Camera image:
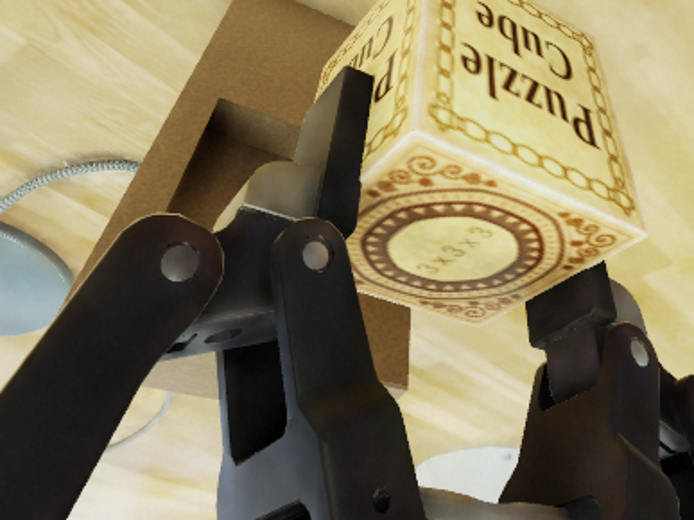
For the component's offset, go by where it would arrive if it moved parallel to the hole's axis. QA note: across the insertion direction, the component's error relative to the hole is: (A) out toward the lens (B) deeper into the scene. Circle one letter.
A
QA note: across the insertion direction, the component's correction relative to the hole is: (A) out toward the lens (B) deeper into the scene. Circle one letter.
B
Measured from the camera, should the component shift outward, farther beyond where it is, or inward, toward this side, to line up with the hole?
Outward
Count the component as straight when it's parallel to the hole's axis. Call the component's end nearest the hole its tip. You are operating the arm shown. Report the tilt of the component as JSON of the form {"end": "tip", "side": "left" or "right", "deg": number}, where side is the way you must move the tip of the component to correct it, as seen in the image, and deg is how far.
{"end": "tip", "side": "right", "deg": 7}
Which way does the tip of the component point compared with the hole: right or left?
Left
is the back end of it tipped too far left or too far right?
right
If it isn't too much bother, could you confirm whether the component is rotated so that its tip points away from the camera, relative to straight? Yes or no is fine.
Yes
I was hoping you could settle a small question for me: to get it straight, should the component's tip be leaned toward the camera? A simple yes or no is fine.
Yes
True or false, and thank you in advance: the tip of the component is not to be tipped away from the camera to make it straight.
True
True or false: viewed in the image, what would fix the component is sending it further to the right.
False
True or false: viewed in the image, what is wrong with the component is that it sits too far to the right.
True
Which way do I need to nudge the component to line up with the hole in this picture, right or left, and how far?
Left, 26 mm
